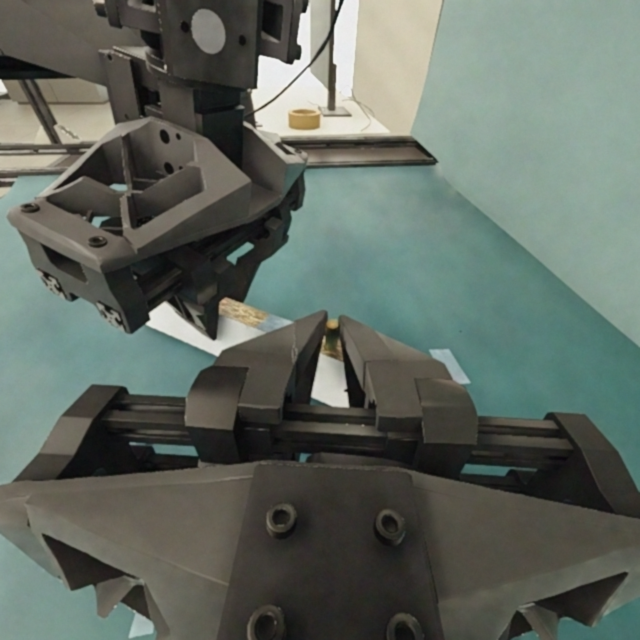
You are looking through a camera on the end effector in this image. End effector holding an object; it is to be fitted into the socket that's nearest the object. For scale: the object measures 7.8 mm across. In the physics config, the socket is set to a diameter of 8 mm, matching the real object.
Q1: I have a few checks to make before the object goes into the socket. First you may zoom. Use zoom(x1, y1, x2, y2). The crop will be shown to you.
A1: zoom(280, 270, 380, 370)
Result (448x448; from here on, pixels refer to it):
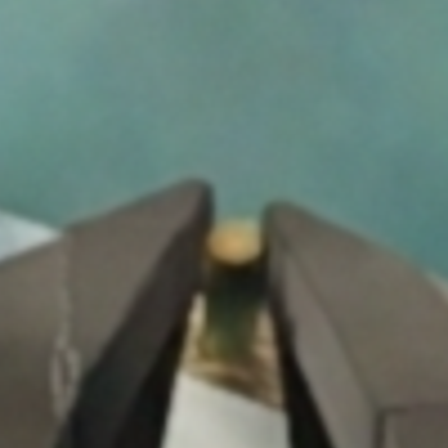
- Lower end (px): x=228, y=344
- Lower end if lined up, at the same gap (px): x=225, y=325
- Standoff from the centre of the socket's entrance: 0.0034 m
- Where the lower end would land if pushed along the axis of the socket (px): x=226, y=361
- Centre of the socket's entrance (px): x=223, y=342
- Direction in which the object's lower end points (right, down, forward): [-0.01, 0.57, 0.82]
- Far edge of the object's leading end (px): x=229, y=321
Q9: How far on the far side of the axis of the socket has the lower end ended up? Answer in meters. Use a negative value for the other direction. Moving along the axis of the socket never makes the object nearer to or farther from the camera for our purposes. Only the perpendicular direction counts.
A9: -0.0033
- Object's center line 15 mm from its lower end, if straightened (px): x=234, y=266
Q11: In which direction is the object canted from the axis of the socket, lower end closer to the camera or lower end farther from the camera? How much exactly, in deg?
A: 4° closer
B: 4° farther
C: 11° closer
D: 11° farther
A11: D
